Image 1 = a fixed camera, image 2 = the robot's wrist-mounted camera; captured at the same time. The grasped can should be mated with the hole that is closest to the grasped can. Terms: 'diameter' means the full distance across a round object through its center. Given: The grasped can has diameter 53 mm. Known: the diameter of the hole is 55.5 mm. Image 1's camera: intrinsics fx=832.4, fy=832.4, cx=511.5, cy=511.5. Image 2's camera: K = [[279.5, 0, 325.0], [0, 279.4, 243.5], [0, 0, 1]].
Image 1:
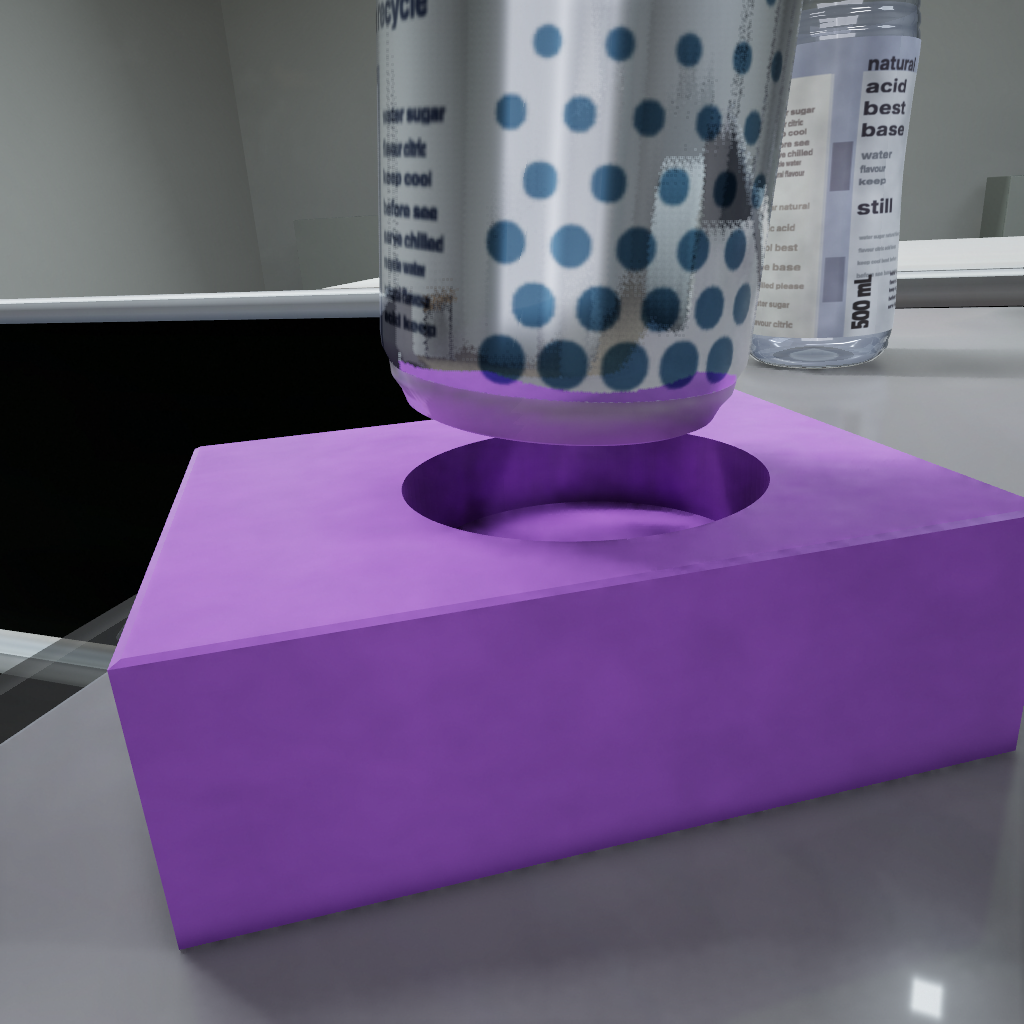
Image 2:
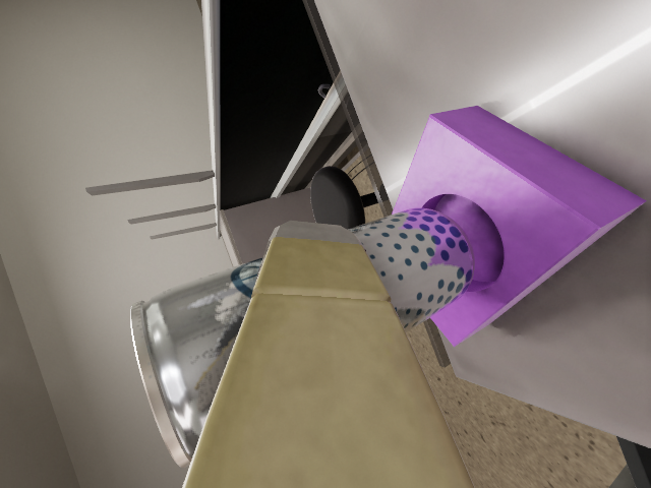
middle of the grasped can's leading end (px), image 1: (558, 403)
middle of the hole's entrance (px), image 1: (581, 473)
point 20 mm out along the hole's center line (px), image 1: (578, 342)
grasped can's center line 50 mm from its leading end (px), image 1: (584, 23)
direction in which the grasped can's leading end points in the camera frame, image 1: [-0.05, 0.93, 0.37]
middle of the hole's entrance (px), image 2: (452, 243)
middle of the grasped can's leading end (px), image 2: (434, 251)
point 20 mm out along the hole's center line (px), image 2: (426, 255)
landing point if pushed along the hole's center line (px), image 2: (448, 245)
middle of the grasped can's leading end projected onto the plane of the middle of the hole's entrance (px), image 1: (561, 473)

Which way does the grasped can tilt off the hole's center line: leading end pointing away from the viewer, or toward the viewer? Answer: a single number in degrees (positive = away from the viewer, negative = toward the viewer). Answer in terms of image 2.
6

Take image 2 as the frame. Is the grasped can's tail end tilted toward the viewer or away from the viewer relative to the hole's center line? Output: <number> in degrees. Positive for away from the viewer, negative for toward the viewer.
-6

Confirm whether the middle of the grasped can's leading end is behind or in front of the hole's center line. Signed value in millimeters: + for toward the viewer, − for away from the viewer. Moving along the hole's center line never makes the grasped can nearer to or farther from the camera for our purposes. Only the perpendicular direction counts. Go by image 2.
-3.2
